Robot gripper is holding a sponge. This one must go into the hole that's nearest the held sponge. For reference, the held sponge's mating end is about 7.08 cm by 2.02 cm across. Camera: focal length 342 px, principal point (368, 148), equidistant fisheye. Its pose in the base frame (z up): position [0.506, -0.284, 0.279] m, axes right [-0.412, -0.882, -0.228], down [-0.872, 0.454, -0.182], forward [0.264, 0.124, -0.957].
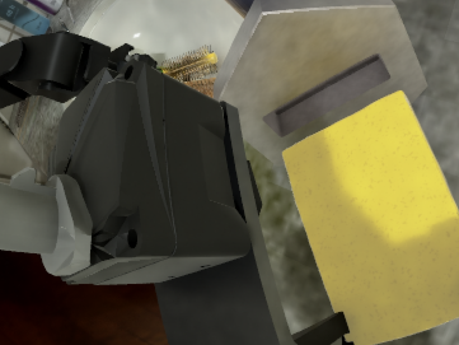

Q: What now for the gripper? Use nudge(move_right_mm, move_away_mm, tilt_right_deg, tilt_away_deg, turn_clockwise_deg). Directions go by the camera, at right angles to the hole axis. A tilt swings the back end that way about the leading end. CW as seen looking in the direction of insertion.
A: nudge(-4.1, -6.8, -1, -17, 4)

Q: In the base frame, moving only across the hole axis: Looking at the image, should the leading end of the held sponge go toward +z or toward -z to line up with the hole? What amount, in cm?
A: 0.70 cm +z

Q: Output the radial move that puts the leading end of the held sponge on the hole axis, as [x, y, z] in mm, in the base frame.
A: [2.8, 2.5, 7.0]

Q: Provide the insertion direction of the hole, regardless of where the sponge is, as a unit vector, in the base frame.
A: [0.93, 0.00, -0.37]
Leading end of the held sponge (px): (344, 125)
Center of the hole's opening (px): (326, 97)
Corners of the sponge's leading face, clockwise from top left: (279, 150), (400, 86), (409, 100), (298, 157)
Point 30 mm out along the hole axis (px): (339, 137)
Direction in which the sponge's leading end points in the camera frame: [-0.35, -0.88, 0.33]
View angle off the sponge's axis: 65 degrees
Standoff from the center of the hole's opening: 1.73 cm
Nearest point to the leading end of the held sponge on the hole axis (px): (333, 119)
